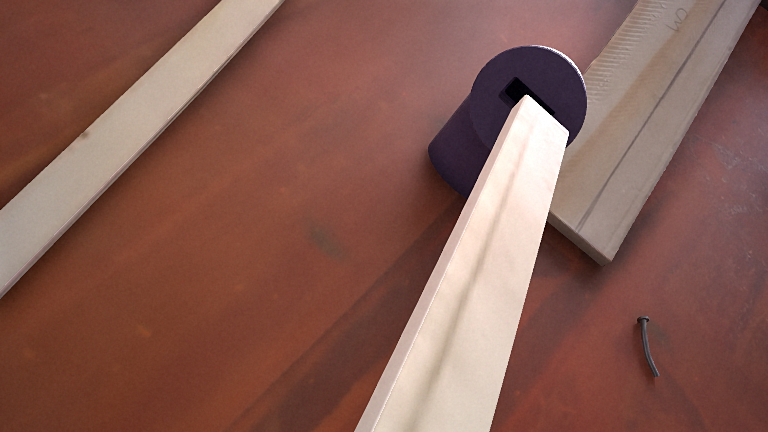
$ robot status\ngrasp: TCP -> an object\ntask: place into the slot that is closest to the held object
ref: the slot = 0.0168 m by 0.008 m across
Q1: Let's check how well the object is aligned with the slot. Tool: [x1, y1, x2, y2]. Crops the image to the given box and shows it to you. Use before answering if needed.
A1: [440, 30, 610, 200]
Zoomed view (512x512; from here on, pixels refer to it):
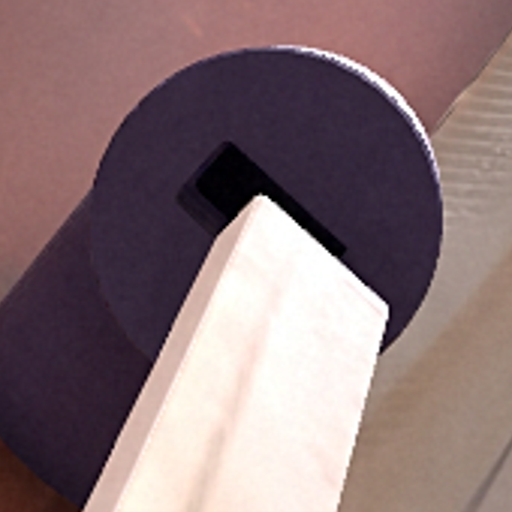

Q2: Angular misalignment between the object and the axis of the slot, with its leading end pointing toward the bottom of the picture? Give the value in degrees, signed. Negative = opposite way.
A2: -12

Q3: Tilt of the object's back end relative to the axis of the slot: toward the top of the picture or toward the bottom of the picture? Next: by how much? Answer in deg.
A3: 12° down

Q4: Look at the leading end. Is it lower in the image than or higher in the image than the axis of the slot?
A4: Lower

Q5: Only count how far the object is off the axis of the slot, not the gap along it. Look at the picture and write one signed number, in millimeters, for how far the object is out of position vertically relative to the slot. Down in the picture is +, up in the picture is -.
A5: +2 mm

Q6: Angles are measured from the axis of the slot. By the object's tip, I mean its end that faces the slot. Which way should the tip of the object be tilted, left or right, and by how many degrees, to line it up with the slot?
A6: Left, 3 degrees

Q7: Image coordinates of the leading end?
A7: [302, 273]

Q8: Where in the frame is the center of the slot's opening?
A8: [261, 226]

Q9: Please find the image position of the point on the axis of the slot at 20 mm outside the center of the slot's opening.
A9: [246, 243]

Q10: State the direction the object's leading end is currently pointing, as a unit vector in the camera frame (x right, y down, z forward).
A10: [0.29, -0.40, 0.87]

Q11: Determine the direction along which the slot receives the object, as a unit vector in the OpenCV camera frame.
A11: [0.24, -0.21, 0.95]

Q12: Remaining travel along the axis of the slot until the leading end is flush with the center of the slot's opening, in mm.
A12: Hard to tell when looking along the axis: about 14 to 38 mm. A look from the side would settle it.

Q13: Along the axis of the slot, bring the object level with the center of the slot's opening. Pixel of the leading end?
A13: [314, 250]

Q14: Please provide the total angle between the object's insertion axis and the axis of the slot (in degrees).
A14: 12
